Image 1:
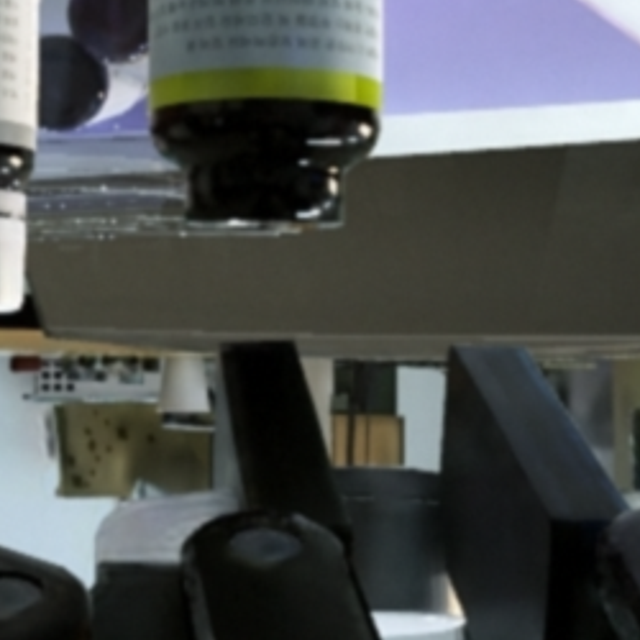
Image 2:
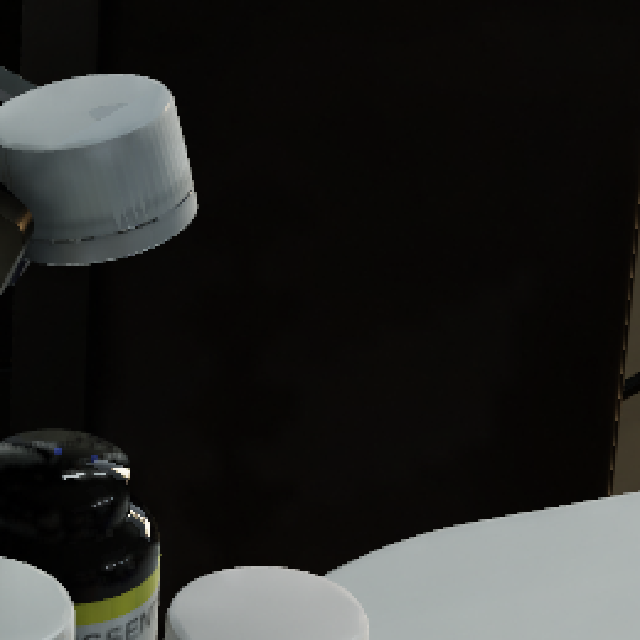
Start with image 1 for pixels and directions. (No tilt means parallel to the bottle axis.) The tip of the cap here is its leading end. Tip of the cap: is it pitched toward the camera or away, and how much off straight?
Away, 14°
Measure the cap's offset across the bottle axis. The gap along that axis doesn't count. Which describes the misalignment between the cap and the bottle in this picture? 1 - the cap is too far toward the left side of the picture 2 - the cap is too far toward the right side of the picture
2
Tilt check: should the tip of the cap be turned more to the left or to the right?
right
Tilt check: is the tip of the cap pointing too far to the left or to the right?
left
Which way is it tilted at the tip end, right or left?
left
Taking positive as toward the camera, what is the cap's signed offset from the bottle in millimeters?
-2.7 mm
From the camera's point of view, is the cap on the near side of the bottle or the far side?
The far side.
